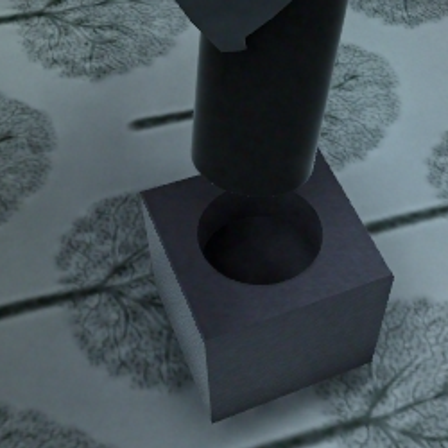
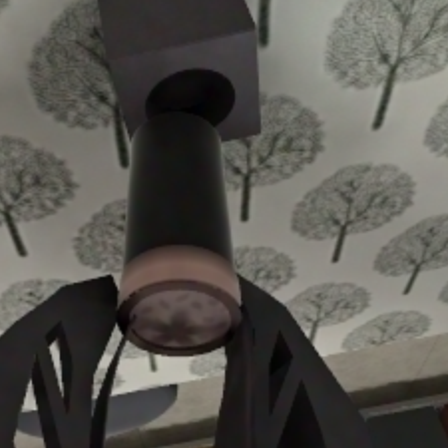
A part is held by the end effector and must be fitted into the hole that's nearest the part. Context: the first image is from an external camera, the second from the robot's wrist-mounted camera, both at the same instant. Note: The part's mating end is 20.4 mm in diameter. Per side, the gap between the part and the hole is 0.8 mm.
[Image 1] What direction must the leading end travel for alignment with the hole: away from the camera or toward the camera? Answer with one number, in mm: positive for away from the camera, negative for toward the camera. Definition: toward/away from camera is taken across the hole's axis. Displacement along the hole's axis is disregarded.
-6
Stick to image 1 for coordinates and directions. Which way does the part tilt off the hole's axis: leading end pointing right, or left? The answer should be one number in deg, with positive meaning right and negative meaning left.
-6
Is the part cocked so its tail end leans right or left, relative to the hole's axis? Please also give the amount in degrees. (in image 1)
right, 6 degrees
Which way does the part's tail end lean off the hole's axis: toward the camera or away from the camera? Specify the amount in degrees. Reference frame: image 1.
away, 11 degrees
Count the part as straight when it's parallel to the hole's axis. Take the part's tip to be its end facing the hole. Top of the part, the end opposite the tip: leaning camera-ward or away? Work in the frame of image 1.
Away
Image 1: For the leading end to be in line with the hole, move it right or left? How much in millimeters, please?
right, 2 mm
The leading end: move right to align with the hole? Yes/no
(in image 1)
yes
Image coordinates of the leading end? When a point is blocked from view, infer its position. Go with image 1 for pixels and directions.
(252, 156)
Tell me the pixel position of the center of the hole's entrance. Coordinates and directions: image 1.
(260, 232)
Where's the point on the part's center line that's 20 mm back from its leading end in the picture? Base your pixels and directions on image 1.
(267, 52)
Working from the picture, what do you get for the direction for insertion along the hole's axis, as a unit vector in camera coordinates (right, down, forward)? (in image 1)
[-0.10, 0.56, 0.82]
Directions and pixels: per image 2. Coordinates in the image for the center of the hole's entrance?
(190, 104)
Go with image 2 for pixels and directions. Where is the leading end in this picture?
(175, 148)
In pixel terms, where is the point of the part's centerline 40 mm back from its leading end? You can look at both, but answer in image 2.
(179, 293)
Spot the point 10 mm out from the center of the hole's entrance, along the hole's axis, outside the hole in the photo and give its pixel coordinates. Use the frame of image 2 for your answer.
(198, 133)
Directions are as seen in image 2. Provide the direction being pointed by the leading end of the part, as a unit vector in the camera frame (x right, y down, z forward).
[0.02, -0.63, 0.77]
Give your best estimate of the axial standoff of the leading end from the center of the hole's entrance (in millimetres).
14 mm
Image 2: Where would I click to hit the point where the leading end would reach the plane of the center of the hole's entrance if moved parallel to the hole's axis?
(166, 107)
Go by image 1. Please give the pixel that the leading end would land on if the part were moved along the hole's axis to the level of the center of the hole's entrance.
(252, 206)
